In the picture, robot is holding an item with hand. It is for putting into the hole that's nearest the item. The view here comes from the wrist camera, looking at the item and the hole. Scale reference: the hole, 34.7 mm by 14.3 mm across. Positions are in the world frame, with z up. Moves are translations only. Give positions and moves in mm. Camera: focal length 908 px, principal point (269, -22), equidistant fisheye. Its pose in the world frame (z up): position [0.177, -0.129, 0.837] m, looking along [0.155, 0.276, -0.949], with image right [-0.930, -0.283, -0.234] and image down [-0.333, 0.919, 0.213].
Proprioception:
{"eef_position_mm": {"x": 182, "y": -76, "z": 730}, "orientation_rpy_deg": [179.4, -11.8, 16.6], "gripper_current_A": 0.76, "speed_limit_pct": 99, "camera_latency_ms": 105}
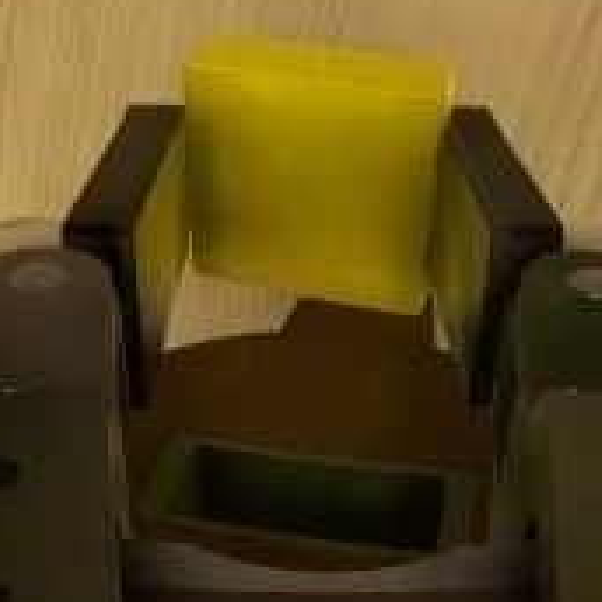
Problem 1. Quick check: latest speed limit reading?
99%
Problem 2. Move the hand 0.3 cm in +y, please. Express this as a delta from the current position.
{"x": 0, "y": 3, "z": 0}
